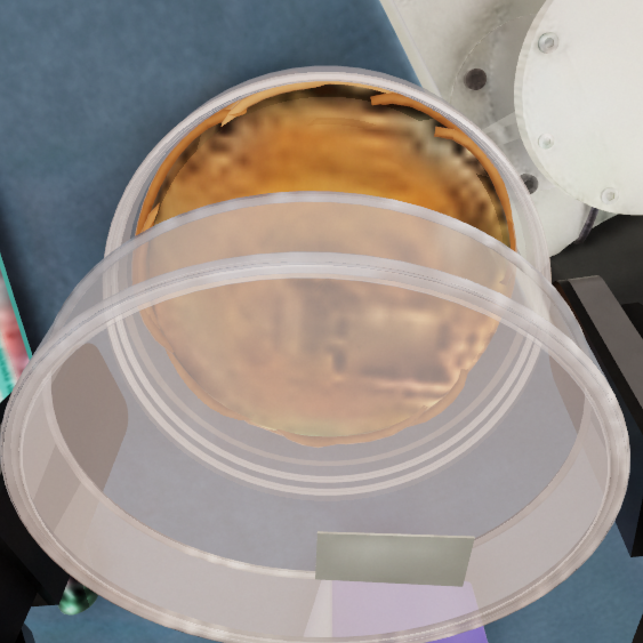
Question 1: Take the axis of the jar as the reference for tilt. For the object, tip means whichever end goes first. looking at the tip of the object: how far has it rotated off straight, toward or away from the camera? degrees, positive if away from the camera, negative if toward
-17°

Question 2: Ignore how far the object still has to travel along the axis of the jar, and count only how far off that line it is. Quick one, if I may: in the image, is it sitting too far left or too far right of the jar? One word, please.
left

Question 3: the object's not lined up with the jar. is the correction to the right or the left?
to the right

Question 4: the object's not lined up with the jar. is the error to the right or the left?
to the left

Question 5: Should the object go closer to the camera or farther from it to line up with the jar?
Closer
